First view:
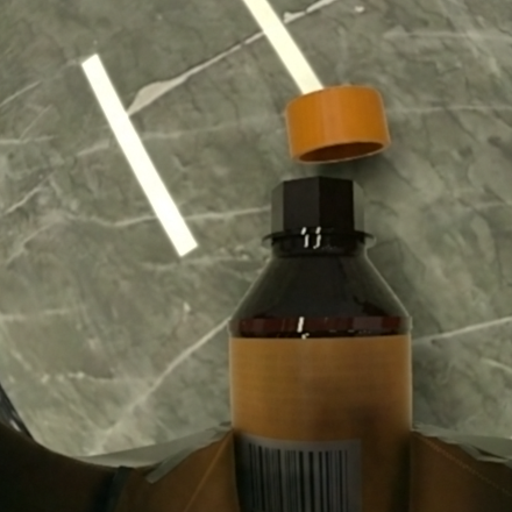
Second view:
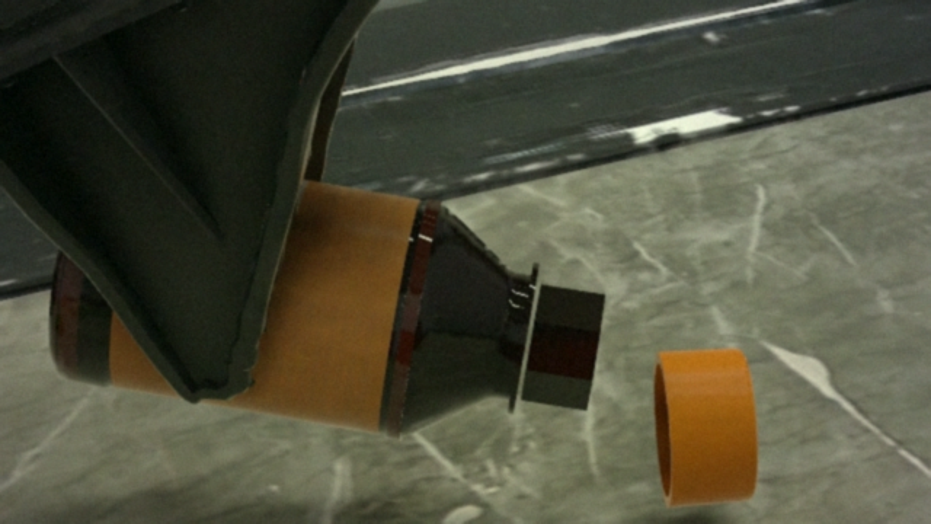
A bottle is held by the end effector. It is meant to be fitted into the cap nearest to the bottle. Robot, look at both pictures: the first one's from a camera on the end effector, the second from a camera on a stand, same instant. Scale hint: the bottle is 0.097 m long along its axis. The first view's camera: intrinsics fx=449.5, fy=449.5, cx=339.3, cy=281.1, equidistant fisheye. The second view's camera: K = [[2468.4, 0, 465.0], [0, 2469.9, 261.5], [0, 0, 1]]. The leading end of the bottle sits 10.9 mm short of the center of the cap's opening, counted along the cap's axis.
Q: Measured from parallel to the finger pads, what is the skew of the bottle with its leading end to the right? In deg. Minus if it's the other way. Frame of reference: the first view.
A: 0
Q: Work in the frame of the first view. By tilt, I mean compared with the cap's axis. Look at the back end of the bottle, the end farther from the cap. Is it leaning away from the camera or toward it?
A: Toward it
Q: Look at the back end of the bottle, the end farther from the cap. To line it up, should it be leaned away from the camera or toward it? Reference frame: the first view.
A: Away
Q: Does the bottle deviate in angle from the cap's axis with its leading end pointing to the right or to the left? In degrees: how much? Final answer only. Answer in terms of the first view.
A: 7 degrees right
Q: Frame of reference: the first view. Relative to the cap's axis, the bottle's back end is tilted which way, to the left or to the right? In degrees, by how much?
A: 7 degrees left
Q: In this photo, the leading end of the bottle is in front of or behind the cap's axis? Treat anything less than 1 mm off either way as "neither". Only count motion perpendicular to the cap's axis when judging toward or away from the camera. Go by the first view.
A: in front
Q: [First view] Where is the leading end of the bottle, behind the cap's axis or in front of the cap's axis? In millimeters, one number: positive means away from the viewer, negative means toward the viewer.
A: -13.1
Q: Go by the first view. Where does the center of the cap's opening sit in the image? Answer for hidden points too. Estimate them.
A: (341, 152)
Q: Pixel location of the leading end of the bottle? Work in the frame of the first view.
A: (317, 189)
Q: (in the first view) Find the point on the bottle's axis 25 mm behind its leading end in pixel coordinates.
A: (318, 288)
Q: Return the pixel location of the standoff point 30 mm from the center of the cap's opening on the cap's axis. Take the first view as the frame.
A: (357, 257)
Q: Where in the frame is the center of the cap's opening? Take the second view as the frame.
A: (662, 429)
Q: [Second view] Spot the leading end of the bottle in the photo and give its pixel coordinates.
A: (596, 350)
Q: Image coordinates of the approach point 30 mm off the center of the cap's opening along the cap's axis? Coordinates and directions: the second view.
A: (497, 440)
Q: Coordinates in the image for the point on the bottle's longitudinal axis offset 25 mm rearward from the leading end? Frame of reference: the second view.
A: (461, 326)
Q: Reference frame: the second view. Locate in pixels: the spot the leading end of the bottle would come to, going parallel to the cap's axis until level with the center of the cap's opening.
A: (656, 346)
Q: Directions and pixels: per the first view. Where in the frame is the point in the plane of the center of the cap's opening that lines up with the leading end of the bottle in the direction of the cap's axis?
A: (311, 147)
